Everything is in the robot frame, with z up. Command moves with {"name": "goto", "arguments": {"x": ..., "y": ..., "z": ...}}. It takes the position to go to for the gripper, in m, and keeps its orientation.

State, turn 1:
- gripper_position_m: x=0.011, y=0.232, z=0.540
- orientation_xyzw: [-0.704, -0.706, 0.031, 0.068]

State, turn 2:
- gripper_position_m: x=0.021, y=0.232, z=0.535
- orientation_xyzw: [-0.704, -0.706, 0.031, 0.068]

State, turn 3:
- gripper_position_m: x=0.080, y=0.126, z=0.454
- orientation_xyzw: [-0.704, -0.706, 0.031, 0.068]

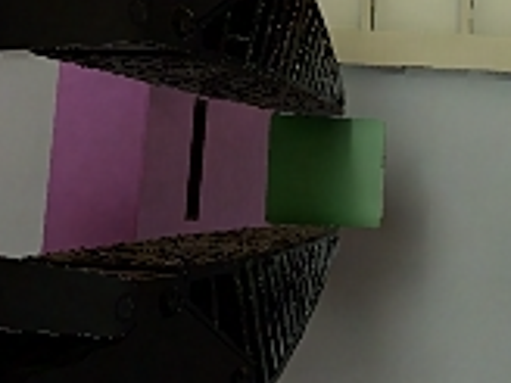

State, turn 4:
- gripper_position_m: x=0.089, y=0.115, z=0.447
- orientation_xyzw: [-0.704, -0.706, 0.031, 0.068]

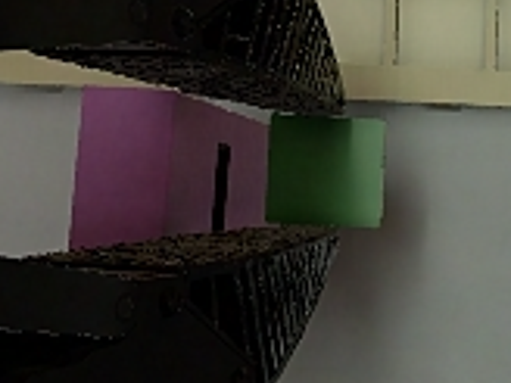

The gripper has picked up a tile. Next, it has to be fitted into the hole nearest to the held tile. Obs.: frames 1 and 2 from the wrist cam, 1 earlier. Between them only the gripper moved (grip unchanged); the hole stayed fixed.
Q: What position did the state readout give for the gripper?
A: x=0.089, y=0.115, z=0.447

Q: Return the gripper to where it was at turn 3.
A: {"name": "goto", "arguments": {"x": 0.080, "y": 0.126, "z": 0.454}}
